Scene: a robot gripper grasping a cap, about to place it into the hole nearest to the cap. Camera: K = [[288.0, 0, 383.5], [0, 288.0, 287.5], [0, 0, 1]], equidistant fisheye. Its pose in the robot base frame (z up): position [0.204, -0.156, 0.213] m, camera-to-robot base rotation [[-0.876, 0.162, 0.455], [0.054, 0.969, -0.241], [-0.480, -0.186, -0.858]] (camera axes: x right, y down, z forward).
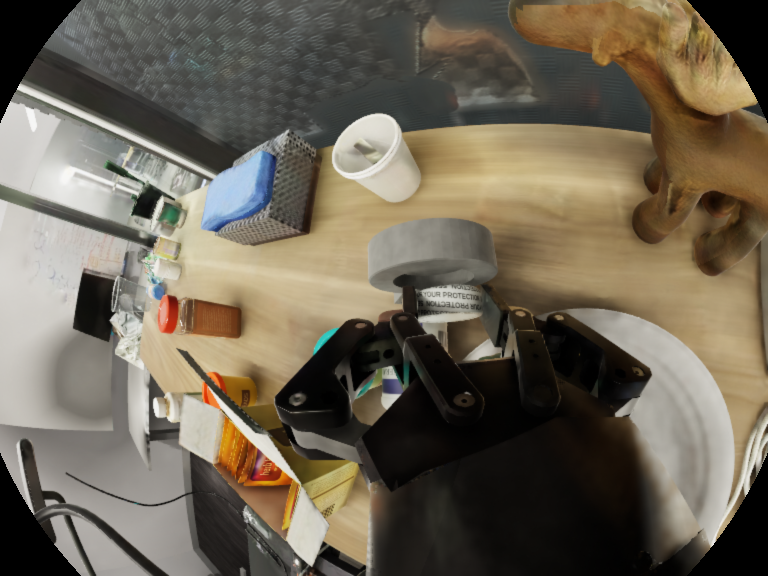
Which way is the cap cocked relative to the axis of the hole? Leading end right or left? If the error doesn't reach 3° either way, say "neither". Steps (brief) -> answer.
Leading end at (447, 292)
10 mm back along its center line: (448, 309)
If it were straight, that would be at (448, 309)
The difference has a component of 0.1 px left
At about 1.7 px/mm, that's 0.1 / 1.7 = 0.1 mm
Its rear end leans asin(0.1 / 10) = 1° that way, so its leading end points right
Answer: neither

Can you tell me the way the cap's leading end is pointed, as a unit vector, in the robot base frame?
[-0.02, -1.00, -0.02]

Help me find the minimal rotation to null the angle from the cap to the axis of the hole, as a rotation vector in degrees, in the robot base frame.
[-1, 0, 0]

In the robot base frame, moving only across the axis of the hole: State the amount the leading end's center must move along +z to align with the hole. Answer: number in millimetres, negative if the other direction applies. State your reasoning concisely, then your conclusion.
Move right ≈ -7.4 mm, along [-0.96, 0.02, -0.29]
Move farther from the camera ≈ -10.9 mm, along [0.29, -0.01, -0.96]
z: -7.4 × -0.29 + -10.9 × -0.96 = 12.6 mm
Answer: 12.6
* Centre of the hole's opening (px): (433, 280)
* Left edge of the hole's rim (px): (393, 283)
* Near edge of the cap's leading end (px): (447, 284)
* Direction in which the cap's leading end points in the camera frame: [-0.03, -0.97, 0.25]
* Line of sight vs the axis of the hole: 76°
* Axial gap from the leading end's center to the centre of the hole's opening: 5.4 mm
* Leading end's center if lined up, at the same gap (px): (434, 289)
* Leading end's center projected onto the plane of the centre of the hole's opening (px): (446, 283)
